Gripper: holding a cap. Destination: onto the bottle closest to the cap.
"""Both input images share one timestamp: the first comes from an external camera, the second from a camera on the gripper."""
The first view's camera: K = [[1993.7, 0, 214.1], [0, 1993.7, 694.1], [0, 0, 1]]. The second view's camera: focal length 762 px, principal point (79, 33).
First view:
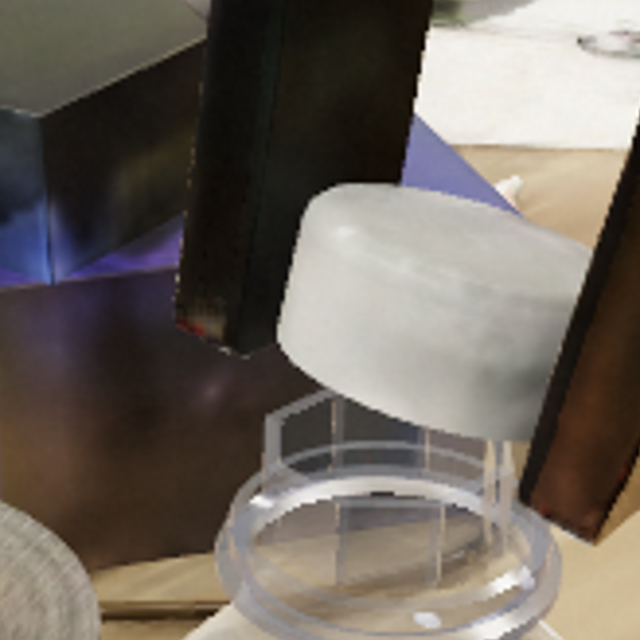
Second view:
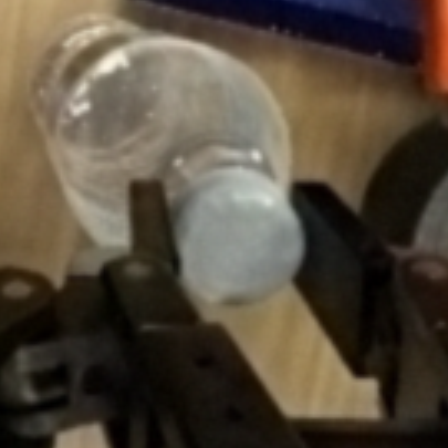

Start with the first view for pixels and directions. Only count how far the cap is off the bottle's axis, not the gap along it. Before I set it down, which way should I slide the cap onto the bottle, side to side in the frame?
Left
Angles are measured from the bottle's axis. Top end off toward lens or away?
away
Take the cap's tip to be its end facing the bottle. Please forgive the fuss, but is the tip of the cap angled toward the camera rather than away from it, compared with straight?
Yes
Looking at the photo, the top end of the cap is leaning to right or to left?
right
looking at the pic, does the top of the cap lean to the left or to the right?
right
